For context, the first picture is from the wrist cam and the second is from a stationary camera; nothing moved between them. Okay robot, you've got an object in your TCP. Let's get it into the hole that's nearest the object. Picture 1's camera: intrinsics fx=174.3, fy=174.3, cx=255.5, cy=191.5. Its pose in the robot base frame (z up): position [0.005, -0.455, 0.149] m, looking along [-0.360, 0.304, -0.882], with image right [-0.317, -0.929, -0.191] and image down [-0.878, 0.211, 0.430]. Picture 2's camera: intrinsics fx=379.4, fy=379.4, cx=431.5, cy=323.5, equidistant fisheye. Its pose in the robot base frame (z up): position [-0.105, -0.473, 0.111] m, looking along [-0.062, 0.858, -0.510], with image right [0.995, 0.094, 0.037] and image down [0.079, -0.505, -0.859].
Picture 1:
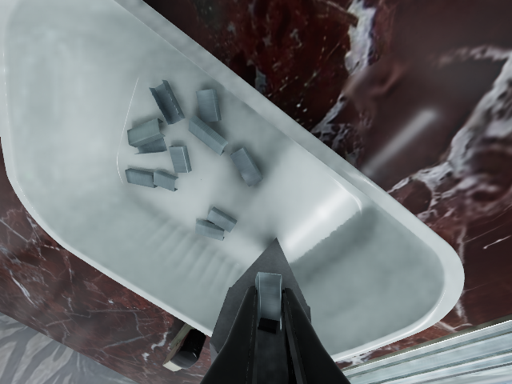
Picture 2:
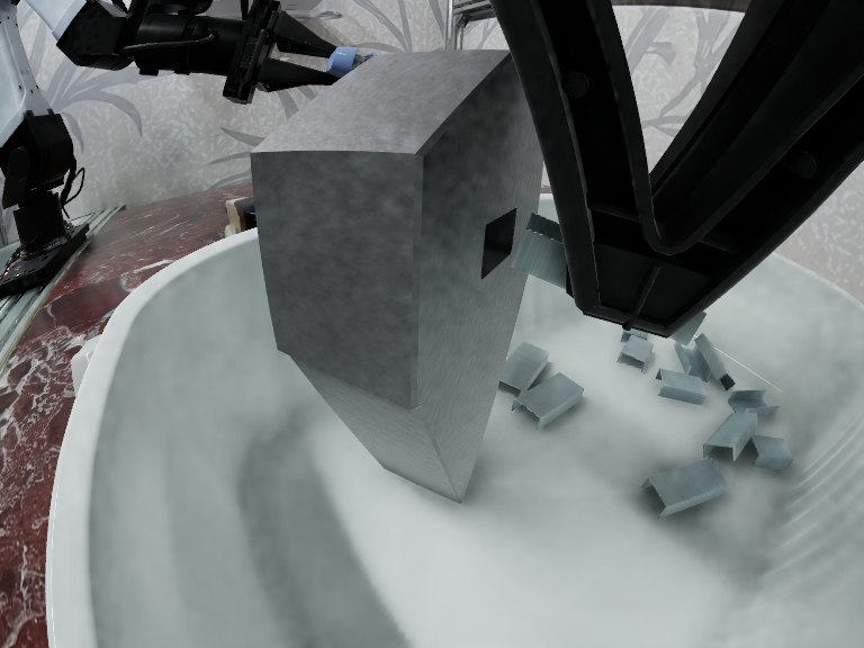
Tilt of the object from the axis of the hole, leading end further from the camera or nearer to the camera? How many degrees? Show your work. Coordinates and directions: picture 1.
Leading end at x=270, y=323
20 mm back along its center line: x=269, y=292
If it were straight, that would be at x=274, y=301
The difference has a component of 8.0 px further from the camera
At about 1.87 px/mm, that's 8.0 / 1.87 = 4.3 mm
Its rear end leans asin(4.3 / 20) = 12° that way, so its leading end points nearer to the camera
Answer: nearer, 12 degrees
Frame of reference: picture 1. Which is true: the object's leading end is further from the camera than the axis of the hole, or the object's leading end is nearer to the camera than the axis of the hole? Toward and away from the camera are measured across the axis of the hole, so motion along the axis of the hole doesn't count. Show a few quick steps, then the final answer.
Picture 1: leading end at x=270, y=323, hole at x=264, y=322
Picture 2: leading end at x=522, y=237, hole at x=500, y=241
Let g be the gap along the axis, d the offset away from picture 1's camera, and s the offset to the right in picture 1
s ≈ 3.0 mm
In picture 1 it looks 0.1 mm out along the axis: 0.46 g + 0.89 d - 0.02 s = 0.1
In picture 2 it looks 3.2 mm out along the axis: 0.96 g + 0.07 d - 0.27 s = 3.2
Solving: g = 4.3 mm, d = -2.1 mm
Answer: nearer
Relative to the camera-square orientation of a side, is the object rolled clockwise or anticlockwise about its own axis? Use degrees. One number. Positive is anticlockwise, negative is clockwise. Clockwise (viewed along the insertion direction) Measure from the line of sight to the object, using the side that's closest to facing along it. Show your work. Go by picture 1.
Across its leading end, its midline runs from x=258, y=321 to x=281, y=326
Square to the camera, that would run from x=258, y=323 to x=282, y=323
So it's rolled about 11° clockwise
Answer: -11
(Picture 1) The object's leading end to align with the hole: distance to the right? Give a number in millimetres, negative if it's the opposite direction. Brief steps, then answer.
Leading end at x=270, y=323, hole at x=264, y=322
Gap along the axis ≈ 4.3 mm
Pushed straight in, it lands at x=269, y=327
Its miss has a component of 5.5 px to the right
Scale that way ≈ 1.81 px/mm
Offset = 5.5 / 1.81 = 3.0 mm
Answer: -3.0
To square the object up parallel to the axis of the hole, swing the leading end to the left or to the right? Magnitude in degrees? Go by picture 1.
left, 10 degrees
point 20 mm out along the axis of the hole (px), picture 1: x=268, y=301
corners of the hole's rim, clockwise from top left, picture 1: x=253, y=310, x=279, y=317, x=277, y=334, x=249, y=327
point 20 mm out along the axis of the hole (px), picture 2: x=620, y=270
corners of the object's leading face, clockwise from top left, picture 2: x=532, y=212, x=519, y=244, x=509, y=267, x=525, y=228
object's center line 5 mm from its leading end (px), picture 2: x=552, y=250
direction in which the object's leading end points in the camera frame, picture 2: [-0.91, -0.39, 0.14]
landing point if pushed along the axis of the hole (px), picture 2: x=495, y=231
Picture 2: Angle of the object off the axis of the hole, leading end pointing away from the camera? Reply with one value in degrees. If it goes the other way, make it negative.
-13
